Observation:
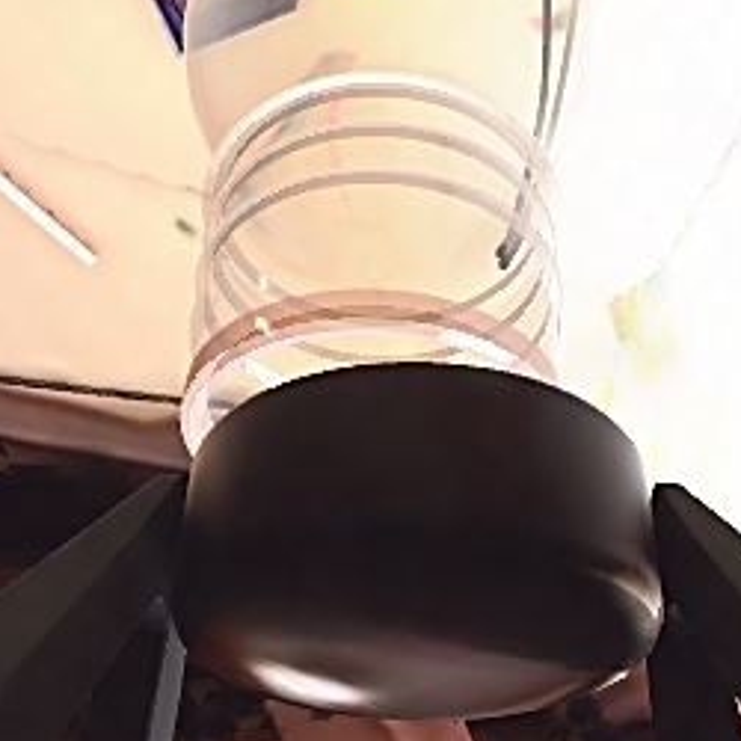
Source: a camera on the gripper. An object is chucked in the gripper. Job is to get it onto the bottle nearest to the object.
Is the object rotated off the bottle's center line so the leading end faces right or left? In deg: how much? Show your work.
Leading end at (418, 495)
20 mm back along its center line: (416, 652)
If it were straight, that would be at (418, 652)
The difference has a component of 1.9 px left
At about 9.23 px/mm, that's 1.9 / 9.23 = 0.2 mm
Its rear end leans asin(0.2 / 20) = 1° that way, so its leading end points right
Final answer: Right, 1°

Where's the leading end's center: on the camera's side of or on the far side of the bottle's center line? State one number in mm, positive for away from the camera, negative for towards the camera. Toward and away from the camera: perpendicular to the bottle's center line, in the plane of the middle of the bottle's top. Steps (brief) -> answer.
Leading end at (418, 495), bottle at (372, 445)
Gap along the axis ≈ 5.3 mm
Pushed straight on, it lands at (418, 458)
Its miss has a component of 11.4 px away from the camera
Scale that way ≈ 4.42 px/mm
Offset = 11.4 / 4.42 = 2.6 mm
Final answer: 2.6

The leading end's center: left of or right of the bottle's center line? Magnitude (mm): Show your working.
Leading end at (418, 495), bottle at (372, 445)
Gap along the axis ≈ 5.3 mm
Pushed straight on, it lands at (418, 458)
Its miss has a component of 46.7 px right
Scale that way ≈ 8.3 px/mm
Offset = 46.7 / 8.3 = 5.6 mm
Final answer: Right, 5.6 mm
